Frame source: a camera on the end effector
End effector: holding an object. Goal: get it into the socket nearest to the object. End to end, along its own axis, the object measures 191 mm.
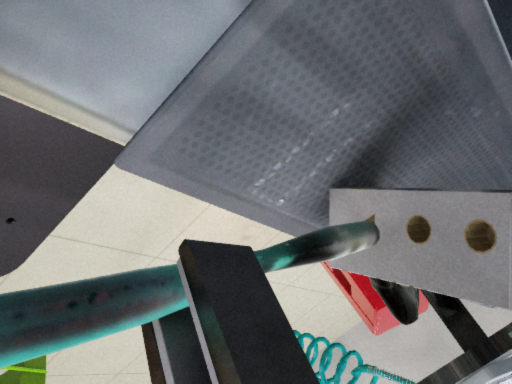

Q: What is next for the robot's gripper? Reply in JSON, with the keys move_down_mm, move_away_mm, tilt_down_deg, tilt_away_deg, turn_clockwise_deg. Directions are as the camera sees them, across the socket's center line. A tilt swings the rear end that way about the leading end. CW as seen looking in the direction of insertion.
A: {"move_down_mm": 0.1, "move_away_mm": 0.2, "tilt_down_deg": -4, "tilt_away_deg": 18, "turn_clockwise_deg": 0}
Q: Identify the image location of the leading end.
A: (367, 233)
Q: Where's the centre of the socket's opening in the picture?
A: (418, 229)
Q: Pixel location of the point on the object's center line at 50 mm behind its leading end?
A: (298, 250)
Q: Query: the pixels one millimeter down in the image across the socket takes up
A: 2.3
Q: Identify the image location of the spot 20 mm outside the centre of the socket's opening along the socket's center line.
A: (387, 232)
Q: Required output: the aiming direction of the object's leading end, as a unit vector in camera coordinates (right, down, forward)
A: [0.63, -0.04, 0.77]
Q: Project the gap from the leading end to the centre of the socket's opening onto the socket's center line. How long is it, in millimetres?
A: 32.0 mm
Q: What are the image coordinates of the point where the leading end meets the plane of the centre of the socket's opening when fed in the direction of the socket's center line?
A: (418, 229)
